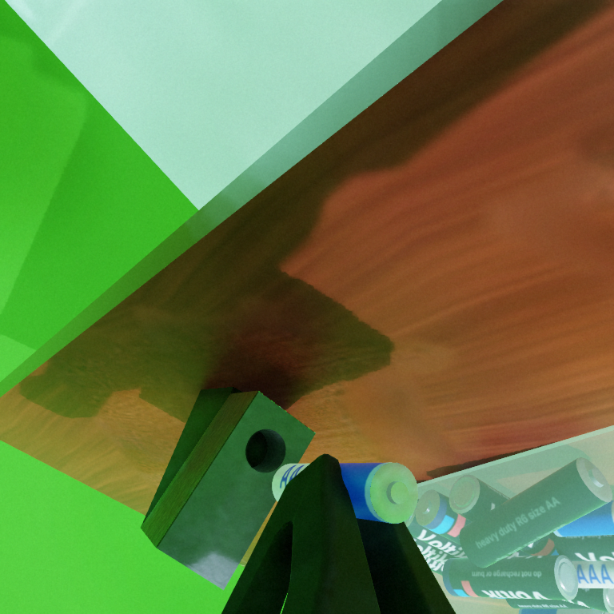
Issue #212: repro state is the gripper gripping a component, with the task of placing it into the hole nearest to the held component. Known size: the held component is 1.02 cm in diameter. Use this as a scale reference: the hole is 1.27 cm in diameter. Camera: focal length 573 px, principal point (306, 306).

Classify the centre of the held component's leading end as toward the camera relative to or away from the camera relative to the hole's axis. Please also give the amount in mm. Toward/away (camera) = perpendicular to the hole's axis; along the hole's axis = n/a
toward, 3.6 mm

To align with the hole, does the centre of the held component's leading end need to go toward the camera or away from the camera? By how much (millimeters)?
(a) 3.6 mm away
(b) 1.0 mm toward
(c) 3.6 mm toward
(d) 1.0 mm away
a

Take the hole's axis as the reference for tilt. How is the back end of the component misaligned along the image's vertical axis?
Tilted up

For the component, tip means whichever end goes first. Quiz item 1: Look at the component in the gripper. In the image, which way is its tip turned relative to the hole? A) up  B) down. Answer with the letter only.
B

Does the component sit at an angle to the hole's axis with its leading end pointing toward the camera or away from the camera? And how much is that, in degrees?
toward, 2 deg

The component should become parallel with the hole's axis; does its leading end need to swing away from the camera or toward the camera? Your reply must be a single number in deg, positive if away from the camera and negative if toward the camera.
2
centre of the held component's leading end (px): (290, 485)
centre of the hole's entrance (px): (266, 450)
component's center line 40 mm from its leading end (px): (382, 491)
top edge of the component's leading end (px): (294, 463)
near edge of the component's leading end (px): (271, 481)
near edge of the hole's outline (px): (246, 446)
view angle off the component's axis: 25 deg
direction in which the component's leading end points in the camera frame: [-0.44, 0.24, 0.86]
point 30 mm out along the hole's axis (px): (305, 457)
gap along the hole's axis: 32.8 mm
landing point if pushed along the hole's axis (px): (248, 473)
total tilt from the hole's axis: 5 deg
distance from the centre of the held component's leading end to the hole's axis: 8.2 mm
